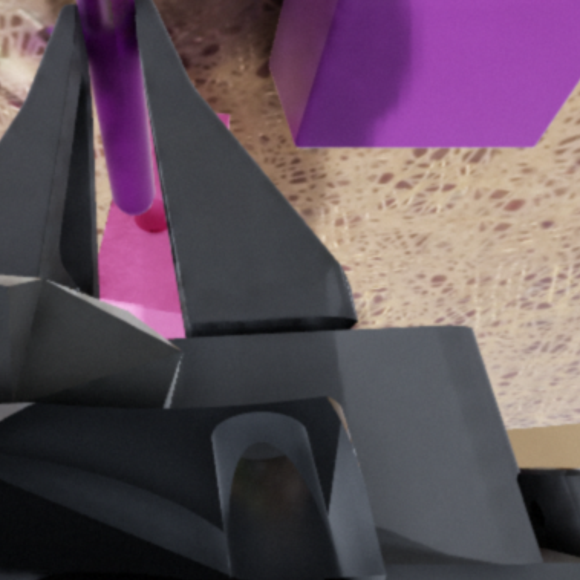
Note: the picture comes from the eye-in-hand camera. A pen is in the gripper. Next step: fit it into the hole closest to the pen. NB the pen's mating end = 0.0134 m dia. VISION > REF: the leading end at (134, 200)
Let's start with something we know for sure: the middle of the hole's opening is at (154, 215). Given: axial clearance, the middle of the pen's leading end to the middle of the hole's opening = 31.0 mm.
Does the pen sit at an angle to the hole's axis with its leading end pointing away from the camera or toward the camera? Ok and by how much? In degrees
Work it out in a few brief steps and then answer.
If it were straight, the pen would be seen about 38° from end-on
It's seen about 35° from end-on
Its rear end leans 38 - 35 = 3° toward the camera, so its leading end points away from the camera
Answer: 3° away

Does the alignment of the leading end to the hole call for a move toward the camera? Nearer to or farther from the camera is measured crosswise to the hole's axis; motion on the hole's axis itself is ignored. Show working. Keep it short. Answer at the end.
Leading end at (134, 200), hole at (154, 215)
Gap along the axis ≈ 31.0 mm
Pushed straight in, it lands at (142, 257)
Its miss has a component of 40.1 px toward the camera
Scale that way ≈ 2.41 px/mm
Offset = 40.1 / 2.41 = 16.6 mm
Answer: No

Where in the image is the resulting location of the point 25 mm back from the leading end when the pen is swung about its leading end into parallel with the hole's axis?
(126, 145)
